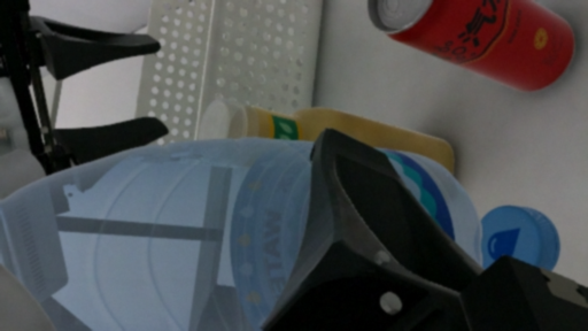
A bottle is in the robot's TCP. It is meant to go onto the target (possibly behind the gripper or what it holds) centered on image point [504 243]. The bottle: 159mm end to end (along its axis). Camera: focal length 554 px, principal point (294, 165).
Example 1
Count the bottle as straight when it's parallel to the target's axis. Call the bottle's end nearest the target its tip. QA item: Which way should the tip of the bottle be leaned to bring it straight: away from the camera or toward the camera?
The tip should be leaned 4° toward the camera.
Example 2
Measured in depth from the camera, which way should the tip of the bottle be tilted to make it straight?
Toward the camera
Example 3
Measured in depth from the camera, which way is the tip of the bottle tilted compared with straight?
Away from the camera
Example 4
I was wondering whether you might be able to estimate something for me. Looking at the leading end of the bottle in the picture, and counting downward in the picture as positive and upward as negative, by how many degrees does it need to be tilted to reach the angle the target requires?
+7°
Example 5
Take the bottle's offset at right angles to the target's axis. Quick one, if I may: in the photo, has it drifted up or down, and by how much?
Down, 2.7 mm
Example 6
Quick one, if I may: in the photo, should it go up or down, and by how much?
Up, 2.7 mm
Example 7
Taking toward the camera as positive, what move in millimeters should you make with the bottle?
9.2 mm
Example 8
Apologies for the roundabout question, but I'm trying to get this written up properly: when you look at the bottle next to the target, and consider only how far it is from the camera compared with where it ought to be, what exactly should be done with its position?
Move it closer to the camera
